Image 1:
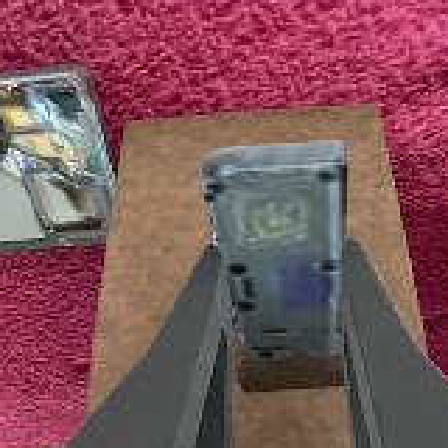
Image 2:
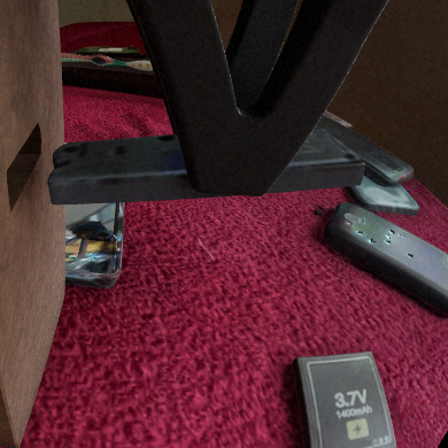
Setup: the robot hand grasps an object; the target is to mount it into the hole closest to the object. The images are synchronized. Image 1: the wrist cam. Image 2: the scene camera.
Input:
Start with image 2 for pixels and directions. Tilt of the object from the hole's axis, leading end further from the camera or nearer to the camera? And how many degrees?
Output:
Further, 3°

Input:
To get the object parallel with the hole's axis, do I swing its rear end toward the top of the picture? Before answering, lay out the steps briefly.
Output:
Leading end at (50, 170)
50 mm back along its center line: (279, 154)
If it were straight, that would be at (275, 185)
The difference has a component of 31.2 px toward the top of the picture
At about 4.81 px/mm, that's 31.2 / 4.81 = 6.5 mm
Its rear end leans asin(6.5 / 50) = 7° that way, so its leading end points toward the bottom of the picture
Answer: No

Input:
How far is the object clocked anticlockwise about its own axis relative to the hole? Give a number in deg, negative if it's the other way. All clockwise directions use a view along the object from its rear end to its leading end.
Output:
-2

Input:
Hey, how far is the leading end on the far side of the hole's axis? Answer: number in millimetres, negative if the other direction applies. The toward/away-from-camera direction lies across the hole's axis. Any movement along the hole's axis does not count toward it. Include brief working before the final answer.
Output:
Image 2: leading end at (50, 170), hole at (27, 160)
Image 1: leading end at (292, 351), hole at (295, 372)
Let g be the gap along the axis, d the offset away from image 2's camera, and s the offset downward in image 2
s ≈ 1.9 mm
In image 2 it looks 5.1 mm out along the axis: 0.97 g + 0.26 d = 5.1
In image 1 it looks -0.4 mm across the axis (right is positive): -0.88 d + 0.48 s = -0.4
Solving: g = 4.9 mm, d = 1.5 mm
Answer: 1.5

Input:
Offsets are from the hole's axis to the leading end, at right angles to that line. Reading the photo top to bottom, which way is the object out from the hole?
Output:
Toward the bottom

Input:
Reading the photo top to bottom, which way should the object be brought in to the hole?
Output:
Toward the top
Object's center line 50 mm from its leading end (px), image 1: (276, 219)
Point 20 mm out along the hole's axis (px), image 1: (291, 320)
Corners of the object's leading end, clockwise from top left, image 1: (251, 344), (333, 340), (334, 359), (251, 363)
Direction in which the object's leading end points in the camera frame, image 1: [0.04, 0.51, 0.86]
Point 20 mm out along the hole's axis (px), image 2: (121, 166)
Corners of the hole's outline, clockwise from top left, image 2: (40, 119), (41, 152), (10, 213), (6, 171)
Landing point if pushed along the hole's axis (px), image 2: (28, 169)
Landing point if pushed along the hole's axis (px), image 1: (293, 363)

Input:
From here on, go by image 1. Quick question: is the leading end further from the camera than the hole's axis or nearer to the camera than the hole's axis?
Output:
Further

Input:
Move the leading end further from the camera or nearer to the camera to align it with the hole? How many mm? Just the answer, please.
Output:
Nearer, 2.4 mm
